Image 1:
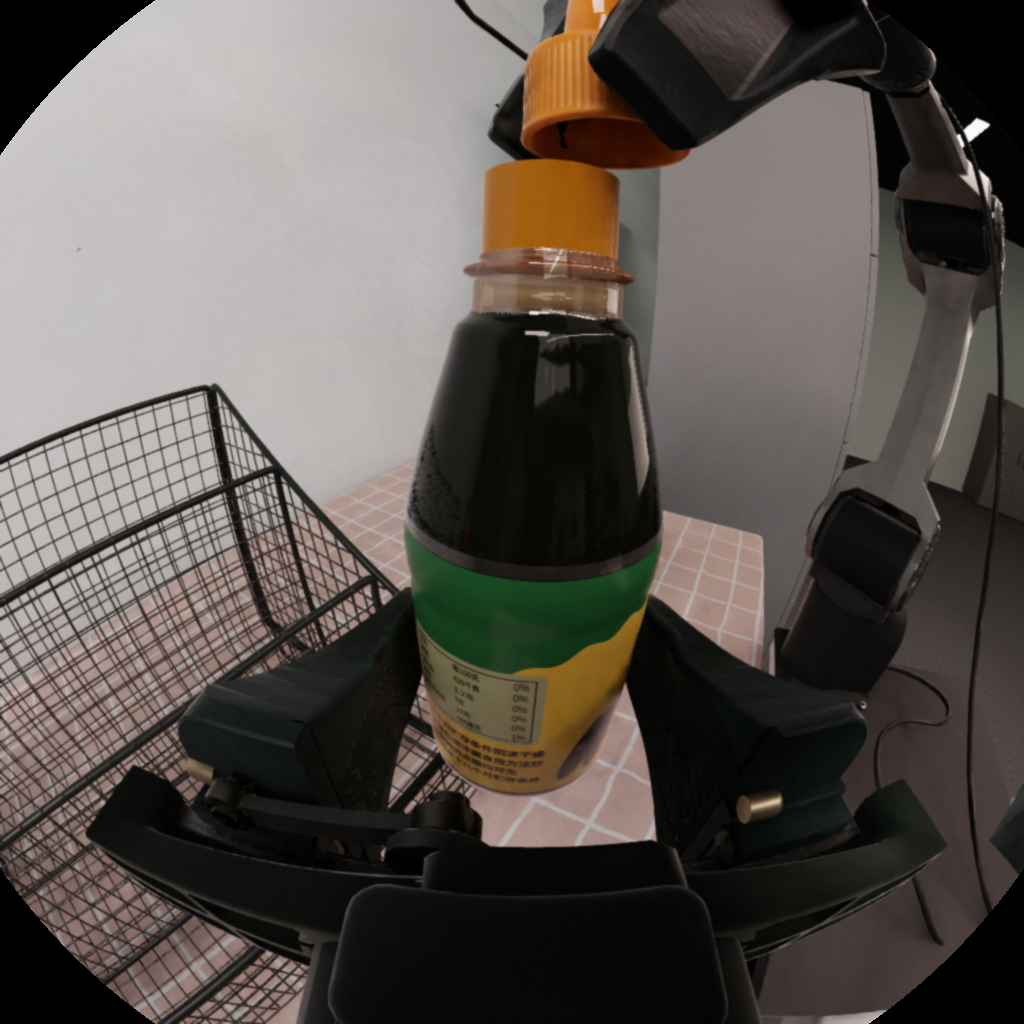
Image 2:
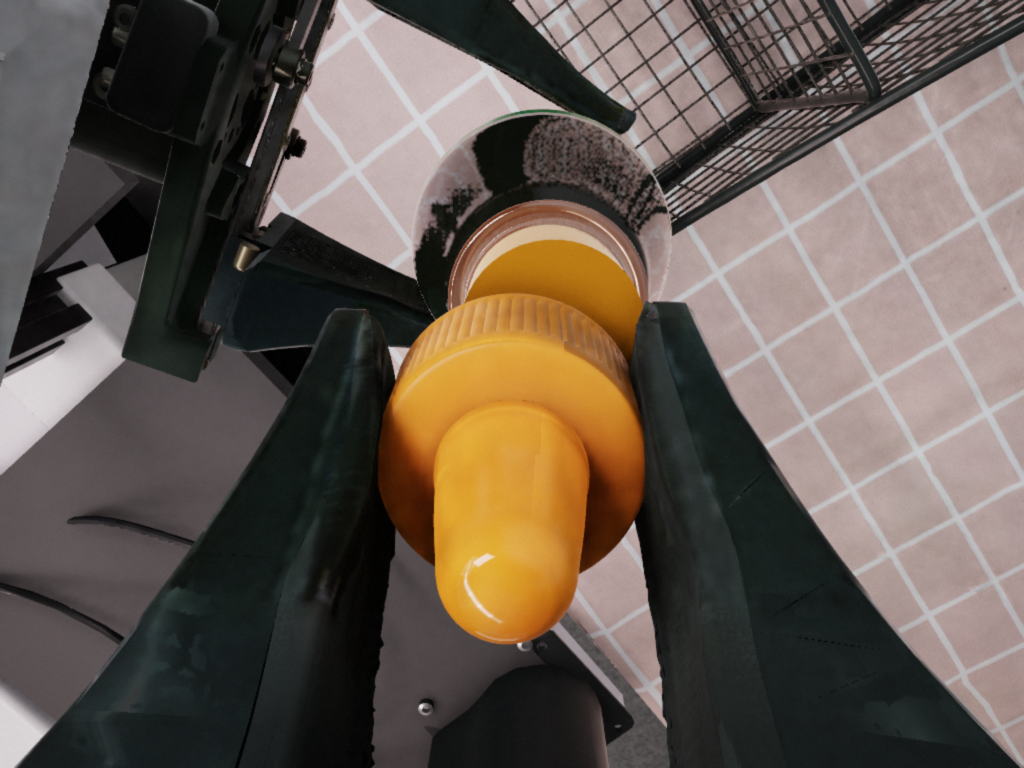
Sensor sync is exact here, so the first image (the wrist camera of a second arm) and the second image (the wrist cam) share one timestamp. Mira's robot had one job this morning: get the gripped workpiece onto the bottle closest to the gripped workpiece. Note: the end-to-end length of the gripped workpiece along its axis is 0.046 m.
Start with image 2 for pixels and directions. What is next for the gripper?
Move the gripped workpiece 5.4 mm right and 8.4 mm toward the camera. Then push it straight on.
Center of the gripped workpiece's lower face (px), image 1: [606, 146]
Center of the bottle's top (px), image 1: [551, 180]
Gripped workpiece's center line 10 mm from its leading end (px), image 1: [605, 103]
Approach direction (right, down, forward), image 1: [-0.03, 0.89, 0.46]
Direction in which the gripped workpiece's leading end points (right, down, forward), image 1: [-0.01, 0.88, 0.47]
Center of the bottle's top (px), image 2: [552, 333]
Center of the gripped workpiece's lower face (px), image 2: [514, 412]
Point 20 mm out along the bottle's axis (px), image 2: [558, 378]
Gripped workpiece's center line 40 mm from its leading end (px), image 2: [504, 567]
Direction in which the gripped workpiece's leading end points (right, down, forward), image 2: [0.02, -0.29, 0.96]
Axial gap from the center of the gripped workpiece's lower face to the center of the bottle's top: 8.2 mm
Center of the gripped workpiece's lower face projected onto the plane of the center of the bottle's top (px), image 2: [515, 392]
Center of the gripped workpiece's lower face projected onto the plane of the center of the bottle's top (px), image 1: [605, 183]
